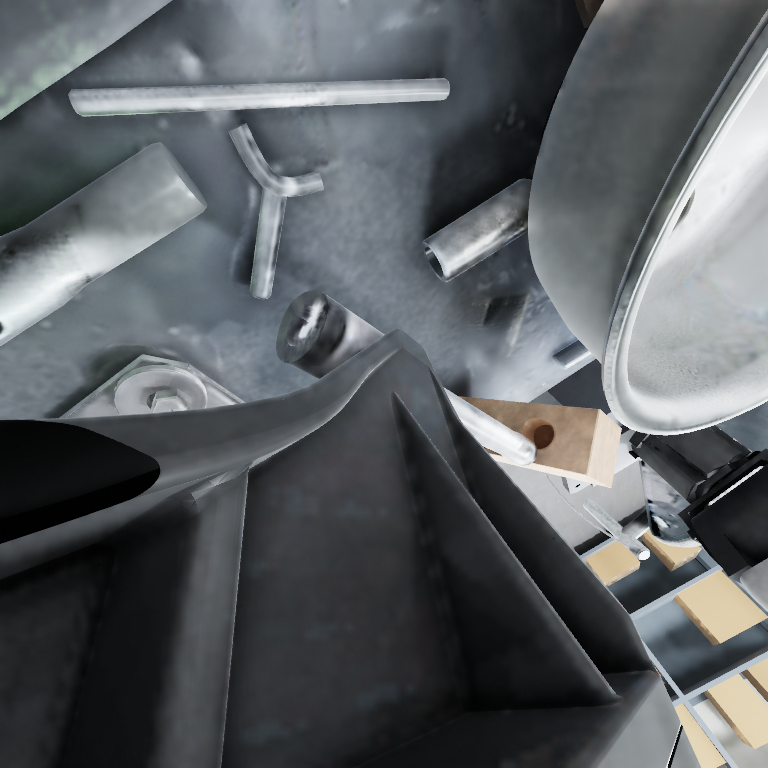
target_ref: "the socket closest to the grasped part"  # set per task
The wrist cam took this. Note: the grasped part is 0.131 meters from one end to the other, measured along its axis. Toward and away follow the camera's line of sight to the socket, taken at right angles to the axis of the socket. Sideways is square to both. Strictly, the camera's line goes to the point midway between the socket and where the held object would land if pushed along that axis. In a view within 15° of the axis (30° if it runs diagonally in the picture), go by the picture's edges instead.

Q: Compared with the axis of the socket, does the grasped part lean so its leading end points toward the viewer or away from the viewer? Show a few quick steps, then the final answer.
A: Leading end at (522, 450)
50 mm back along its center line: (472, 422)
If it were straight, that would be at (462, 422)
The difference has a component of 8.7 px toward the viewer
At about 2.16 px/mm, that's 8.7 / 2.16 = 4.0 mm
Its back end leans asin(4.0 / 50) = 5° that way, so its leading end points away from the viewer
Final answer: away
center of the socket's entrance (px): (537, 432)
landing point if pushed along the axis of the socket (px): (525, 452)
